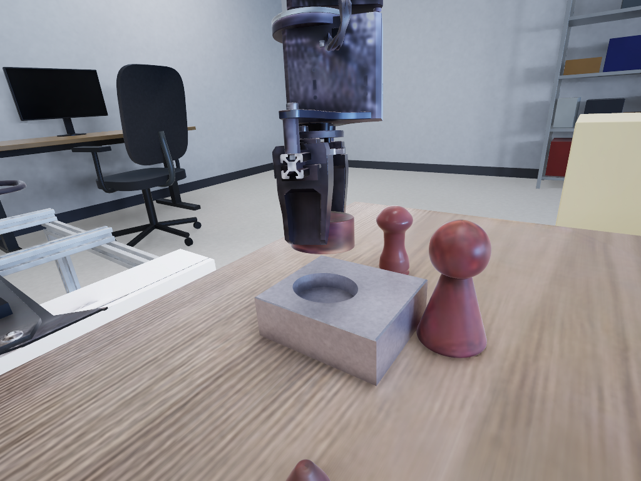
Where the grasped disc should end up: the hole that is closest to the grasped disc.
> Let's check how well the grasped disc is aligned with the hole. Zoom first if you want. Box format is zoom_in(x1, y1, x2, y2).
zoom_in(250, 200, 380, 330)
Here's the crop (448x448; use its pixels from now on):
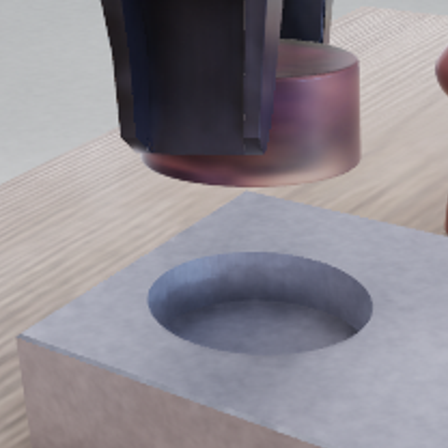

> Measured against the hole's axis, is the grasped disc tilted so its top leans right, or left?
Right

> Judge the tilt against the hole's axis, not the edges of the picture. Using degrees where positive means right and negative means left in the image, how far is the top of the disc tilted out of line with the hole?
2°

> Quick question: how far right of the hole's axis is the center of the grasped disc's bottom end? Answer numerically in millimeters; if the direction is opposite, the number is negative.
-0.1

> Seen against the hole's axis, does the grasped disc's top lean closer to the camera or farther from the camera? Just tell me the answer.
Farther

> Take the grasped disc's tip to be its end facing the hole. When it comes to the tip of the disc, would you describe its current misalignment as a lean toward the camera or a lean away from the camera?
Toward
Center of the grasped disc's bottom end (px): (249, 158)
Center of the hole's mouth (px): (258, 299)
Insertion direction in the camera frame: [0.06, 0.93, 0.36]
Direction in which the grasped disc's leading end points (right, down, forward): [0.03, 0.96, 0.27]
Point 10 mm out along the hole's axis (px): (255, 250)

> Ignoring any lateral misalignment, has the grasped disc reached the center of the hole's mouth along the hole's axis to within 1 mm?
No
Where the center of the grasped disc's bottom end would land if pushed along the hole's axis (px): (257, 298)
